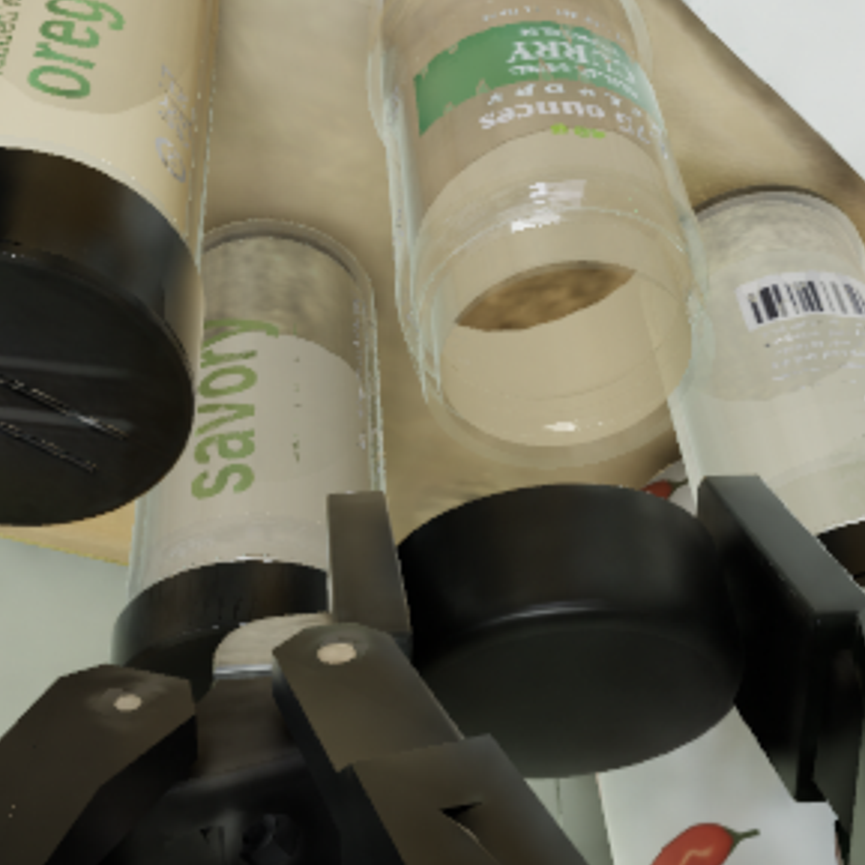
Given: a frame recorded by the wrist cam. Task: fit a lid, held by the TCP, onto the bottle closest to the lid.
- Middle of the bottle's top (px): (567, 370)
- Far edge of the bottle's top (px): (582, 466)
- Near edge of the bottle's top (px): (549, 258)
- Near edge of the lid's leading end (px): (524, 484)
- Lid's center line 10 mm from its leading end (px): (555, 654)
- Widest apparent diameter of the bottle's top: 297 px
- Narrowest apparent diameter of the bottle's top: 209 px
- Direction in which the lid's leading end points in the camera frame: [-0.03, -0.78, 0.62]
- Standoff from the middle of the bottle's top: 2.6 cm
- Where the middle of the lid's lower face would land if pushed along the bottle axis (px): (520, 428)

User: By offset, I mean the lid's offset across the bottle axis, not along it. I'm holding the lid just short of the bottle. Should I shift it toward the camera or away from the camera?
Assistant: I should shift it toward the camera.

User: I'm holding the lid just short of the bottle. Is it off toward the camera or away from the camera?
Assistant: It's off away from the camera.

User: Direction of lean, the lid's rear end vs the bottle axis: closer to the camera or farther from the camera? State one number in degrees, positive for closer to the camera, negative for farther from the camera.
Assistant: -6

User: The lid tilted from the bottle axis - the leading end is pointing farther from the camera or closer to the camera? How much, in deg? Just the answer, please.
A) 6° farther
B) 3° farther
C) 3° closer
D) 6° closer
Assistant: D
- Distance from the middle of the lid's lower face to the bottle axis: 1.2 cm
